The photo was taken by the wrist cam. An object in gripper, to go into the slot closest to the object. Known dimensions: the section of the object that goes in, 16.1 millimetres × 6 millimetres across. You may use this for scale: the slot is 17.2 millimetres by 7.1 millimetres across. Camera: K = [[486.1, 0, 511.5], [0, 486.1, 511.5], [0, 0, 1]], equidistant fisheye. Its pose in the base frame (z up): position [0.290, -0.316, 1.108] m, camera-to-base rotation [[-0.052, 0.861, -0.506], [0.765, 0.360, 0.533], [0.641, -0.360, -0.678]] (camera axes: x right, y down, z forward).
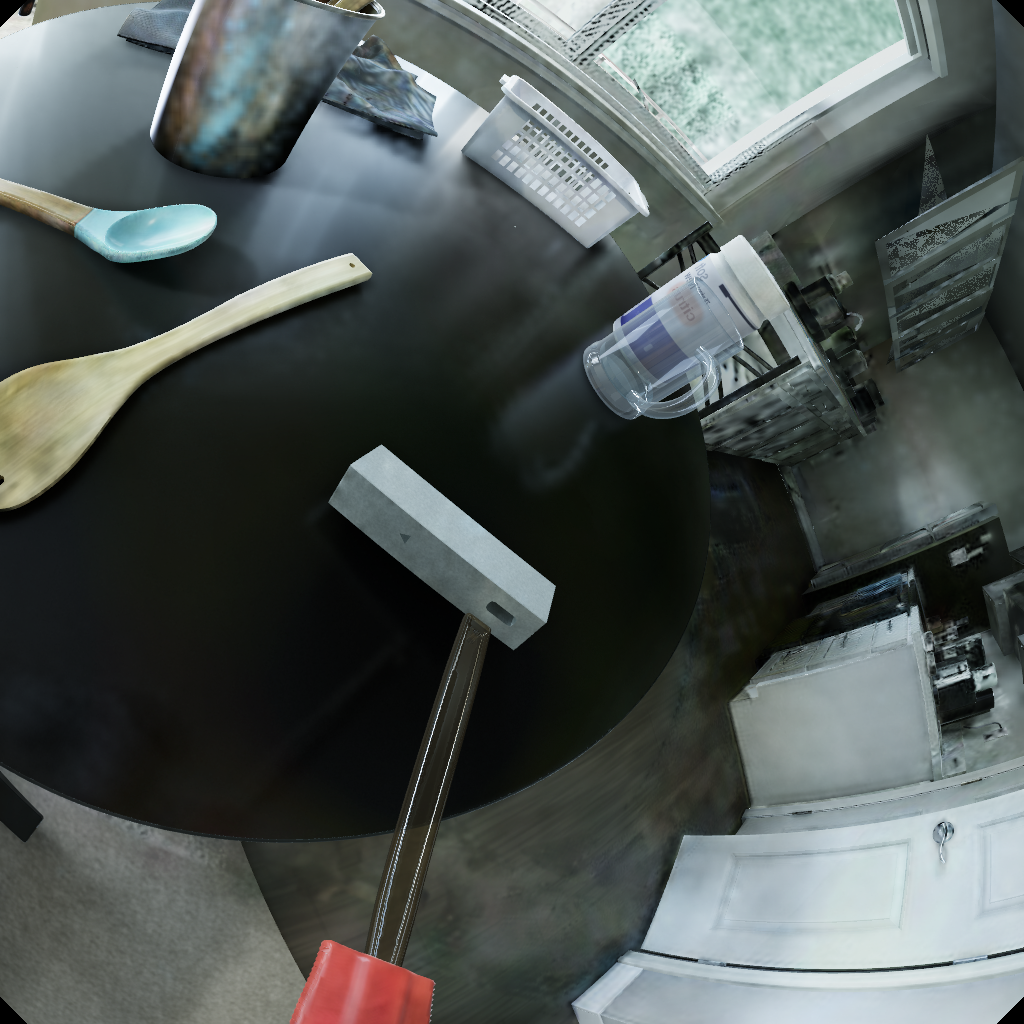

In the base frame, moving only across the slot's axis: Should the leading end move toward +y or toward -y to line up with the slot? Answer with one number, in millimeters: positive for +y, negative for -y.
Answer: 5.0
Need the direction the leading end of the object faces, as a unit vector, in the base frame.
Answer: [-0.77, 0.45, -0.46]
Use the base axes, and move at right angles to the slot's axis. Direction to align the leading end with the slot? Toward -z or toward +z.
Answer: +z
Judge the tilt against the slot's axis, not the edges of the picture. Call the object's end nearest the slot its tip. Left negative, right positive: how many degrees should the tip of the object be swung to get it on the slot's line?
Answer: 4.9°
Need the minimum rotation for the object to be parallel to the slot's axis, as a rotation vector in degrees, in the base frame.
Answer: [4, 7, -1]
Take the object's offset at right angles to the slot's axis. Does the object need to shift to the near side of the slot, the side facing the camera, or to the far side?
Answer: near
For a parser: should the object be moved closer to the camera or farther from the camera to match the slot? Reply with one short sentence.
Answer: It should be moved closer to the camera.
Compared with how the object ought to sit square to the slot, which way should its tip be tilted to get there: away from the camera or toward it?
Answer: Toward it
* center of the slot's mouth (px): (501, 613)
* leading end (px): (477, 622)
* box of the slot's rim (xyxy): [486, 601, 516, 625]
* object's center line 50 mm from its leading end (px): (459, 684)
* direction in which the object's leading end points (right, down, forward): [0.09, -0.34, 0.94]
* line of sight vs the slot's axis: 38.2°
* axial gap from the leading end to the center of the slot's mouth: 1.9 mm
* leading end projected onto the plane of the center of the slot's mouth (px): (478, 620)
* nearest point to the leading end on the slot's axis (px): (500, 616)
